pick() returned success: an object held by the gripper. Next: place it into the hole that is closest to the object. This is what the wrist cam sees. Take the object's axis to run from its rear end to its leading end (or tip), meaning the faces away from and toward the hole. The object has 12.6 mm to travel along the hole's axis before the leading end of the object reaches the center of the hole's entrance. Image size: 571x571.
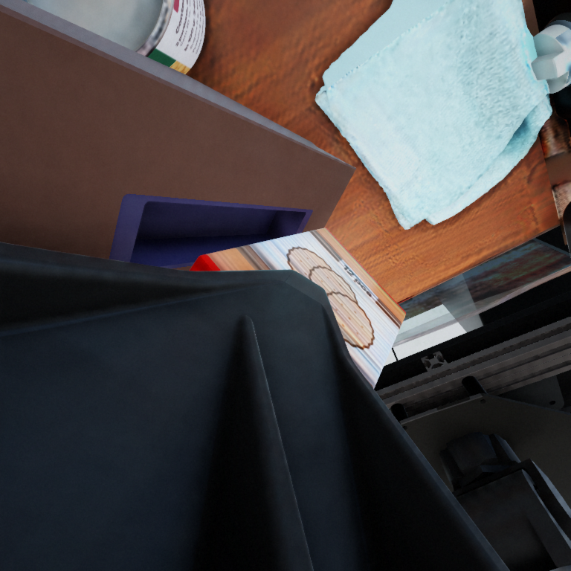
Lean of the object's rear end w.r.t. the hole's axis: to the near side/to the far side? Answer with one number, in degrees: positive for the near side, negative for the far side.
-11
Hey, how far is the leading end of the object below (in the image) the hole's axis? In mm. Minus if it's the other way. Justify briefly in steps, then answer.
Leading end at (268, 253), hole at (241, 233)
Gap along the axis ≈ 12.6 mm
Pushed straight in, it lands at (241, 233)
Its miss has a component of 0.5 px toward the top of the picture
Scale that way ≈ 2.93 px/mm
Offset = 0.5 / 2.93 = 0.2 mm
So: -0.2
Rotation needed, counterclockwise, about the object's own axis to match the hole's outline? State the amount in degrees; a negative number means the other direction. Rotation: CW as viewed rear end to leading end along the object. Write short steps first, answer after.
Across its leading end, its midline runs from (254, 269) to (283, 235)
Matched to the hole, that would run from (253, 269) to (283, 235)
So it's rolled about 1° counterclockwise
So: -1
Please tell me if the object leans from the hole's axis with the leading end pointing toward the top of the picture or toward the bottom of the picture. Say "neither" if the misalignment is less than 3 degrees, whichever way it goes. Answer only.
Up
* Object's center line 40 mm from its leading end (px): (351, 347)
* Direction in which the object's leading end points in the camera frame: [-0.65, -0.74, 0.15]
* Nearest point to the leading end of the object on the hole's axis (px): (267, 253)
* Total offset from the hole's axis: 0.2 mm
